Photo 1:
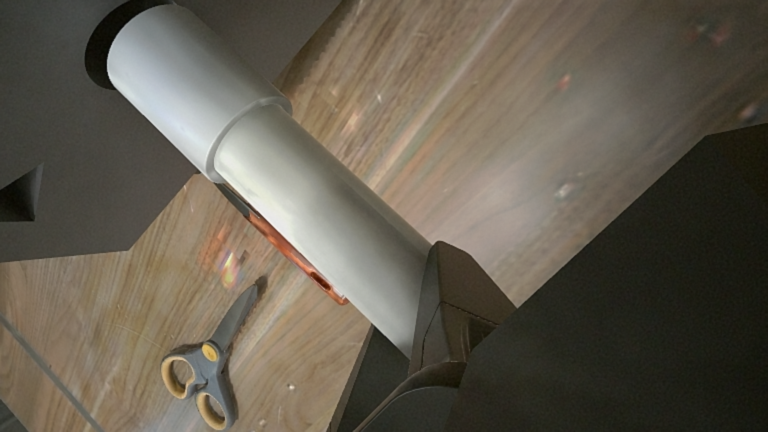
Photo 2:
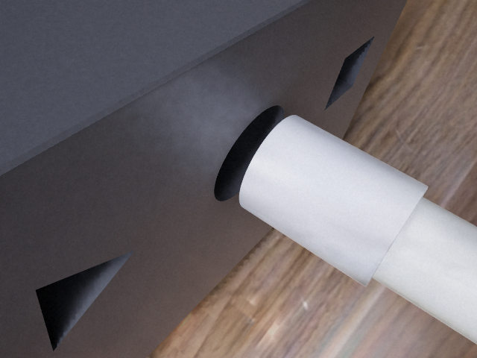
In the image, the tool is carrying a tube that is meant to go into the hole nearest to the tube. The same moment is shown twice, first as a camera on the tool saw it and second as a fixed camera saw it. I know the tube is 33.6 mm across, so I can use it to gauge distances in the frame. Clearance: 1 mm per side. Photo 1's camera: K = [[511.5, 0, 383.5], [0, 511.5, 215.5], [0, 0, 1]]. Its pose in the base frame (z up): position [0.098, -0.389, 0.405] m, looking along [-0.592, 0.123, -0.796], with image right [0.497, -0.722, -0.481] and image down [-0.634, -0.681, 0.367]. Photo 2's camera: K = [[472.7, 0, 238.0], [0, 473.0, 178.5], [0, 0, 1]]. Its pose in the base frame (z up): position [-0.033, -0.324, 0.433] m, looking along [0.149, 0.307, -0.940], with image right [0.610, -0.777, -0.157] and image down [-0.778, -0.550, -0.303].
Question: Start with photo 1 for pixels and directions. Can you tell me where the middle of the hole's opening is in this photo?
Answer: (138, 45)
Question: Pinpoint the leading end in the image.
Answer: (157, 52)
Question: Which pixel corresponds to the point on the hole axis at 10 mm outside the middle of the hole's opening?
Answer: (159, 65)
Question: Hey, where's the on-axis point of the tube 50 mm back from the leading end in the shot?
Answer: (265, 154)
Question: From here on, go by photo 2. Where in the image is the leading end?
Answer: (270, 162)
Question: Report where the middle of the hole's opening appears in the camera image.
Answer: (250, 154)
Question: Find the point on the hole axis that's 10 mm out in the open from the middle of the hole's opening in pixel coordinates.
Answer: (275, 171)
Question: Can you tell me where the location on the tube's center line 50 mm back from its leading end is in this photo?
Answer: (416, 248)
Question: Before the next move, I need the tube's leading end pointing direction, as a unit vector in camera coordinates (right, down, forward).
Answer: [-0.80, -0.50, 0.34]
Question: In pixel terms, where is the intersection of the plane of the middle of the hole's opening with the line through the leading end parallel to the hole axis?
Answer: (255, 151)
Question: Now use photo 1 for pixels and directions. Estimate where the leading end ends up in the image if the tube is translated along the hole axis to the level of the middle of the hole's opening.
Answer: (144, 39)
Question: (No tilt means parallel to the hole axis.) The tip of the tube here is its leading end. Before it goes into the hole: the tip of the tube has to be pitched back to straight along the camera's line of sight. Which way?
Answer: Toward the lens
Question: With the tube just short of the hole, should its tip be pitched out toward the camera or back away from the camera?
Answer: Out toward the camera
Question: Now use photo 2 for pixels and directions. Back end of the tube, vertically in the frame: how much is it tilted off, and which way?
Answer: 3°, up
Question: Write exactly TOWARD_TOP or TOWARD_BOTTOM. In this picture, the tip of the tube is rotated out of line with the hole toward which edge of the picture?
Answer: TOWARD_BOTTOM
